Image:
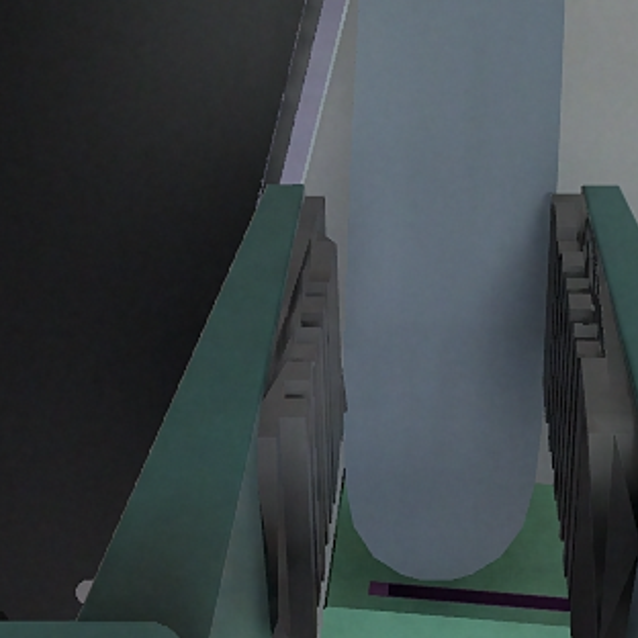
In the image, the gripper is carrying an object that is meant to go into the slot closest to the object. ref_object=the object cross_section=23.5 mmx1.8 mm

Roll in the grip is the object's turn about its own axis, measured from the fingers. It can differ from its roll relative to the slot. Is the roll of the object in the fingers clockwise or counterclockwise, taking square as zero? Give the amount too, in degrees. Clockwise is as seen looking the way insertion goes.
Counterclockwise, 2 deg

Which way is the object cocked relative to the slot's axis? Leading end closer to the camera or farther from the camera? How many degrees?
Farther, 9 deg

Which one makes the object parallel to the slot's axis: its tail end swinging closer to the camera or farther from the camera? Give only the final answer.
Farther

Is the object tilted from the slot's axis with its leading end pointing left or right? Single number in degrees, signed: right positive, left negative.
3

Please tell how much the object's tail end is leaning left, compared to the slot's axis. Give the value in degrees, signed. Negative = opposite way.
3

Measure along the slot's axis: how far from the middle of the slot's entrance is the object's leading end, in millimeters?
3.0 mm

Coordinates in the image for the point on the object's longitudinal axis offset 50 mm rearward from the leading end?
x=451, y=236

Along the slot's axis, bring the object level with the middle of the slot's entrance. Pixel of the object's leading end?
x=433, y=593

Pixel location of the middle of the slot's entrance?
x=481, y=597

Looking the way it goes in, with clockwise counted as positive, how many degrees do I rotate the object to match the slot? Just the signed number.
+3

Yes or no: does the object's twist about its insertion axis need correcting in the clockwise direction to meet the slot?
Yes

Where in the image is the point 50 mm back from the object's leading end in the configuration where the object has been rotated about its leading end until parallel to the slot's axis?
x=477, y=210

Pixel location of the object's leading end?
x=435, y=574
